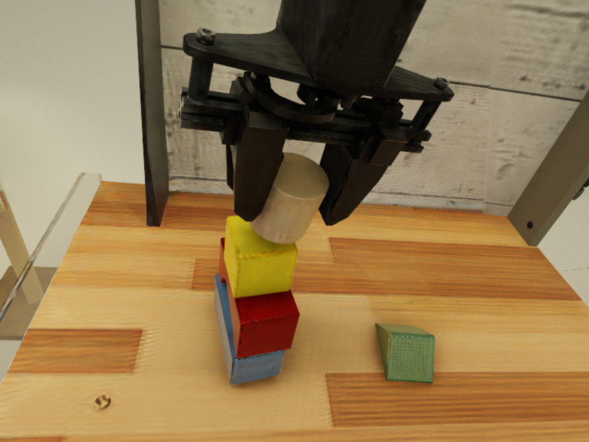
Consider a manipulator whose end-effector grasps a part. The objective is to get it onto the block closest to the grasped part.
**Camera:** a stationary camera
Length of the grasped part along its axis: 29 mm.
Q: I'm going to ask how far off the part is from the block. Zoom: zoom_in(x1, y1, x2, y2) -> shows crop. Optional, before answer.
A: zoom_in(180, 110, 370, 300)
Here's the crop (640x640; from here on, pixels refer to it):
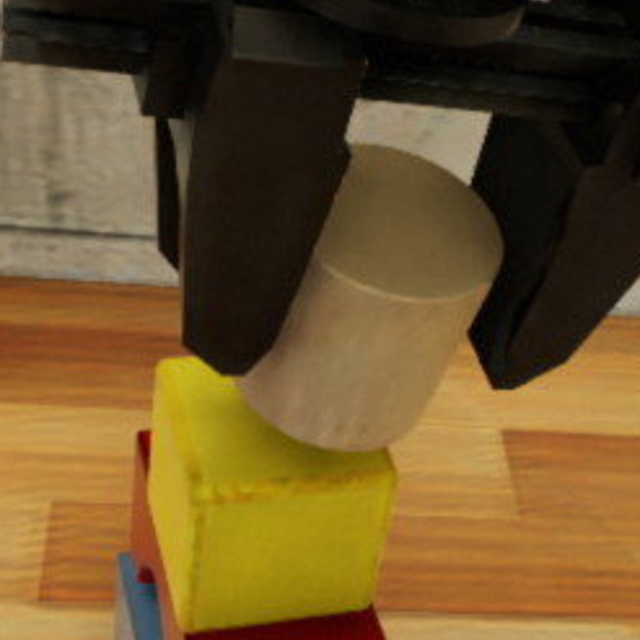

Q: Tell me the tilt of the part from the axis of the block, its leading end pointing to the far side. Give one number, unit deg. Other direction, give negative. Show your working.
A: If it were straight, the part would be seen about 50° from end-on
It's seen about 46° from end-on
Its back end leans 50 - 46 = 4° to the near side, so its leading end points to the far side
Answer: 4

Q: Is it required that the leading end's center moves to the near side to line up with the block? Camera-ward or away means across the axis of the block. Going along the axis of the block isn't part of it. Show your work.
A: Leading end at (328, 371), block at (274, 412)
Gap along the axis ≈ 7.3 mm
Pushed straight on, it lands at (322, 410)
Its miss has a component of 8.2 px to the far side
Scale that way ≈ 4.72 px/mm
Offset = 8.2 / 4.72 = 1.7 mm
Answer: yes

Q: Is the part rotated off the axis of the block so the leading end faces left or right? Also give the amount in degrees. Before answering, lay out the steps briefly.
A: Leading end at (328, 371)
20 mm back along its center line: (372, 268)
If it were straight, that would be at (347, 254)
The difference has a component of 26.3 px right
At about 7.8 px/mm, that's 26.3 / 7.8 = 3.4 mm
Its back end leans asin(3.4 / 20) = 10° that way, so its leading end points left
Answer: left, 10°

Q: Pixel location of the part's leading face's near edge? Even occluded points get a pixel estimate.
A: (316, 449)

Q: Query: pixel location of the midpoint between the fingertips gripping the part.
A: (354, 329)

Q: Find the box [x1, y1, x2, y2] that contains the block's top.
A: [153, 339, 401, 497]

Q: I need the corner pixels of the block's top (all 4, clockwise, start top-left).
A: (153, 354), (342, 339), (401, 472), (194, 497)

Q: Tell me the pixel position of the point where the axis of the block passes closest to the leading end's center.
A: (279, 373)
